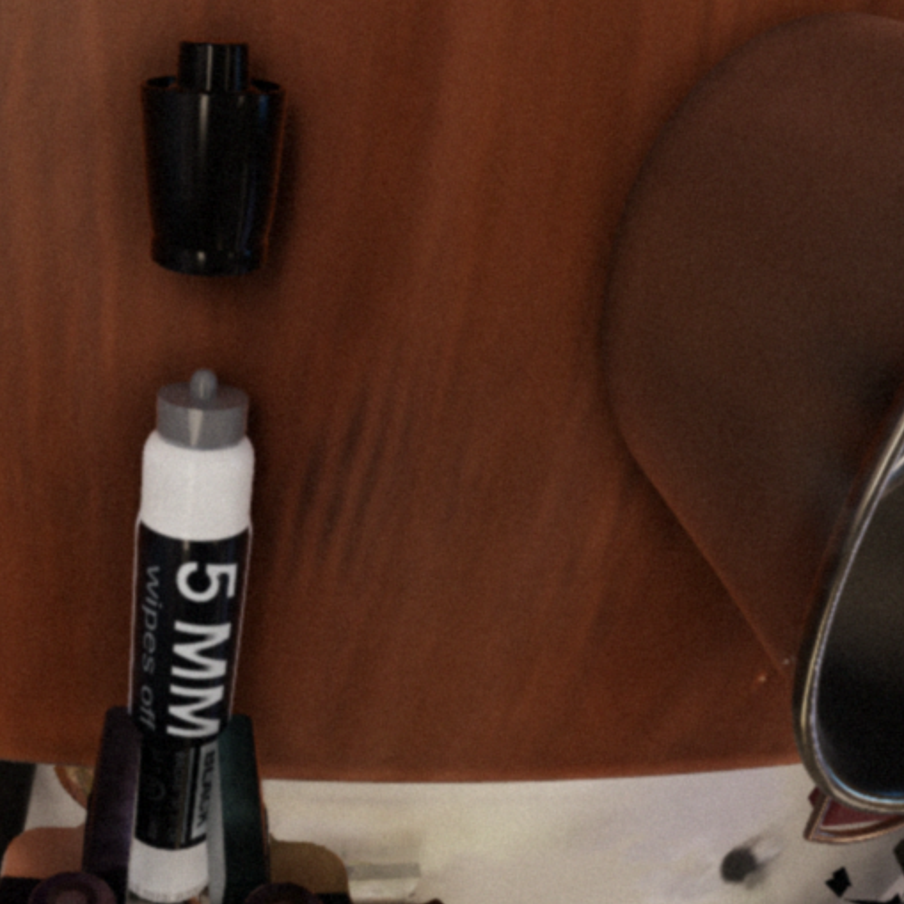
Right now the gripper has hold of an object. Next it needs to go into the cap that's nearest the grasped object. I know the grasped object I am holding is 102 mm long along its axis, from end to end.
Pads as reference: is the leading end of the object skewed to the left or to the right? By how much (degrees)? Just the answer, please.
0 degrees
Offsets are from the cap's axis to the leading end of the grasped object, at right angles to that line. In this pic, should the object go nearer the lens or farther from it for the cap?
Nearer
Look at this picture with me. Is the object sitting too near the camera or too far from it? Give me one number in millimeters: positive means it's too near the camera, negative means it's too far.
-2.2 mm
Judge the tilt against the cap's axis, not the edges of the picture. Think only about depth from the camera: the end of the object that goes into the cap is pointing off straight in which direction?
Away from the camera
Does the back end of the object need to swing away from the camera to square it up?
Yes
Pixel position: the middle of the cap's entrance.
[208, 257]
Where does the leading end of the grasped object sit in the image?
[204, 369]
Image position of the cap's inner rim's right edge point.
[261, 260]
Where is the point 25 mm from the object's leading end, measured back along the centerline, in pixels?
[194, 527]
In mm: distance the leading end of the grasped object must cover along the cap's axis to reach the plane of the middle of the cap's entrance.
17.3 mm
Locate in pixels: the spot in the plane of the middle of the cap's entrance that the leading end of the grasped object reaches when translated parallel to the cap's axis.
[209, 252]
